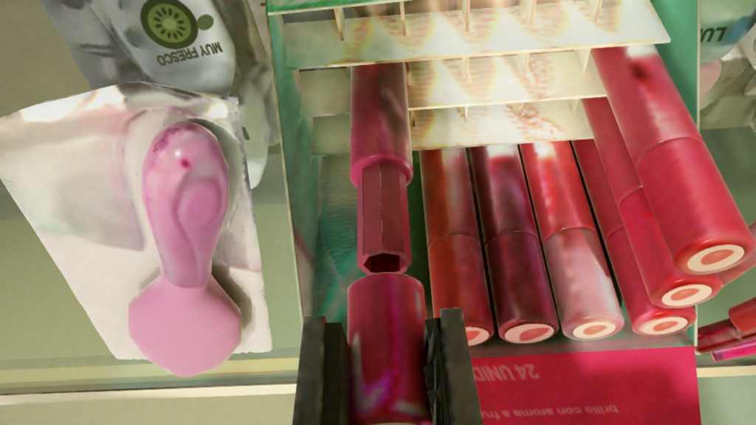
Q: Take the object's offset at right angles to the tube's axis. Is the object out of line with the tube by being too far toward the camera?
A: Yes
